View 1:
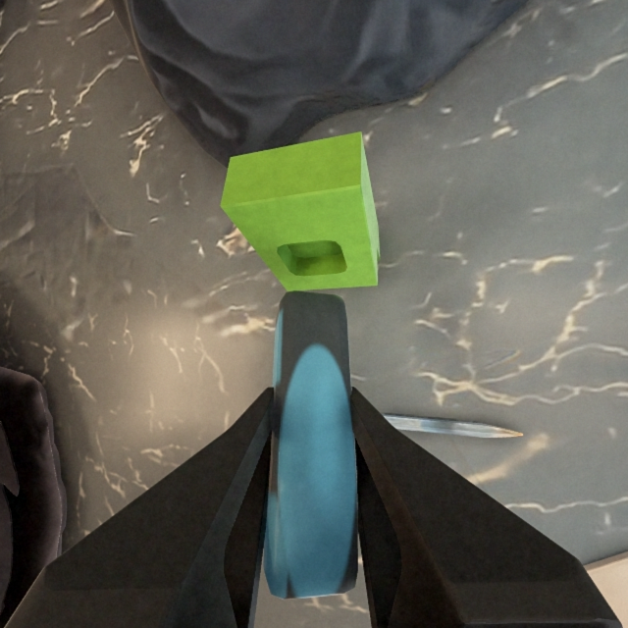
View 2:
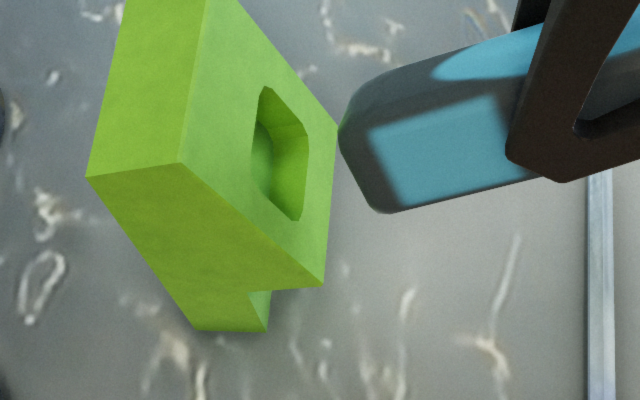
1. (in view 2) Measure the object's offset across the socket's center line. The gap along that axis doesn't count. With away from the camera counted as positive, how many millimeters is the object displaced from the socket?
1.3 mm

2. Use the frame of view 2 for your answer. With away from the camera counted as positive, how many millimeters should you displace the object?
-1.3 mm

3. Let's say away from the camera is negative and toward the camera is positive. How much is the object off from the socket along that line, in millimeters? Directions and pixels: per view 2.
-1.3 mm

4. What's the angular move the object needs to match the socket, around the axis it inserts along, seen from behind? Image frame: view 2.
27 degrees counterclockwise

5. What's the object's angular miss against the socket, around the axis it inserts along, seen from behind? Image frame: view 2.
27 degrees clockwise

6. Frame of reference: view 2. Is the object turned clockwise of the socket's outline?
Yes.

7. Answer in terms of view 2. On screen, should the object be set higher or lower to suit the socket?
higher

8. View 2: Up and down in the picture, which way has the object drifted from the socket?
Down

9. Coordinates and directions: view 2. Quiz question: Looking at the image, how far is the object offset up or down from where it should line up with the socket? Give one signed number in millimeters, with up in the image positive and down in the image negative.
-2.0 mm

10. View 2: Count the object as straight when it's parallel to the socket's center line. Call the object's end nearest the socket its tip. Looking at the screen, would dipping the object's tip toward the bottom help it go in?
No

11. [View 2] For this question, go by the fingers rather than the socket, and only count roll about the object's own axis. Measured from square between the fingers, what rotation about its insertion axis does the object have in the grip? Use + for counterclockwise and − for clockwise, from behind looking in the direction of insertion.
-11°

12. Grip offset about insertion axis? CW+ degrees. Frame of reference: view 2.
+11°

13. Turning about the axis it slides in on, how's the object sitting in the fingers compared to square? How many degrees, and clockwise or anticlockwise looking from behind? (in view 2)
11 degrees clockwise
